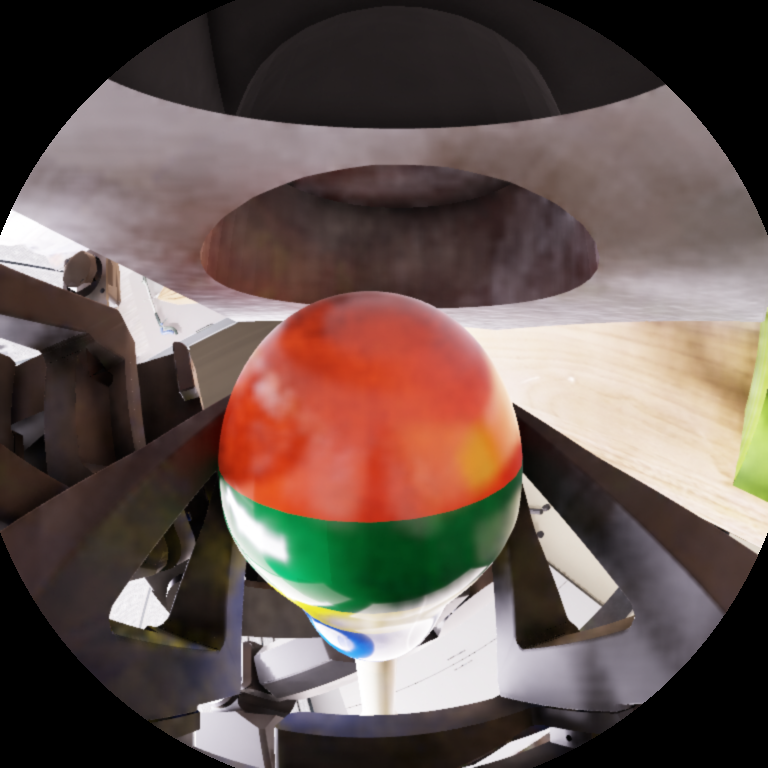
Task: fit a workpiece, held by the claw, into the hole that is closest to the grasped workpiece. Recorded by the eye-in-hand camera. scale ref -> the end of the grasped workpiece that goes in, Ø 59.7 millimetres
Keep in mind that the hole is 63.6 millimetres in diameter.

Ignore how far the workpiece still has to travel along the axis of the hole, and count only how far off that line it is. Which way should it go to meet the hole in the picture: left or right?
Right

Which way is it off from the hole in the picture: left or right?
Left

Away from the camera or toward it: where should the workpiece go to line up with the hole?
Toward it

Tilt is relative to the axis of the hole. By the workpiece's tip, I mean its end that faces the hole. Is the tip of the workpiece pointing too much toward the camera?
No
